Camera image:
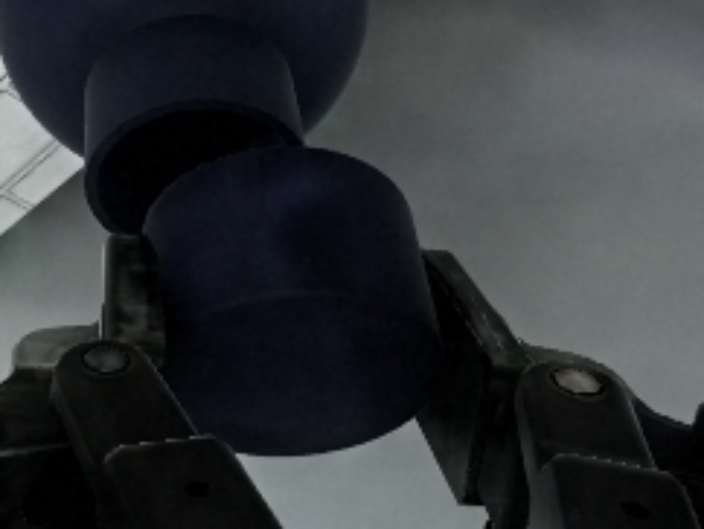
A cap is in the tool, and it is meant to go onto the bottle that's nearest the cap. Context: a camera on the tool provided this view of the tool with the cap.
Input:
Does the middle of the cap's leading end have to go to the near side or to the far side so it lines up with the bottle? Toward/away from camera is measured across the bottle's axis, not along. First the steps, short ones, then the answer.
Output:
Leading end at [274, 236], bottle at [197, 184]
Gap along the axis ≈ 8.5 mm
Pushed straight on, it lands at [268, 197]
Its miss has a component of 21.9 px to the far side
Scale that way ≈ 4.22 px/mm
Offset = 21.9 / 4.22 = 5.2 mm
Answer: Near side
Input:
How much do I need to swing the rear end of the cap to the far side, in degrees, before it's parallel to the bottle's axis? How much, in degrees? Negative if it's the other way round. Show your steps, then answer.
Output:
If it were straight, the cap would be seen about 49° from end-on
It's seen about 50° from end-on
Its rear end leans 50 - 49 = 1° to the far side, so its leading end points to the near side
Answer: -1
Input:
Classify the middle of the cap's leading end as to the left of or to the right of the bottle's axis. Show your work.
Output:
Leading end at [274, 236], bottle at [197, 184]
Gap along the axis ≈ 8.5 mm
Pushed straight on, it lands at [268, 197]
Its miss has a component of 68.9 px right
Scale that way ≈ 6.17 px/mm
Offset = 68.9 / 6.17 = 11.2 mm
Answer: Right
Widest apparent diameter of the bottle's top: 225 px
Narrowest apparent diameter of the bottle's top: 156 px
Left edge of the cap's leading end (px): [141, 249]
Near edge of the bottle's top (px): [183, 100]
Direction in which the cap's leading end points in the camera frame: [0.02, -0.72, 0.69]
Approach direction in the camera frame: [-0.01, -0.70, 0.71]
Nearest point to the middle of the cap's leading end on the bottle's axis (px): [200, 223]
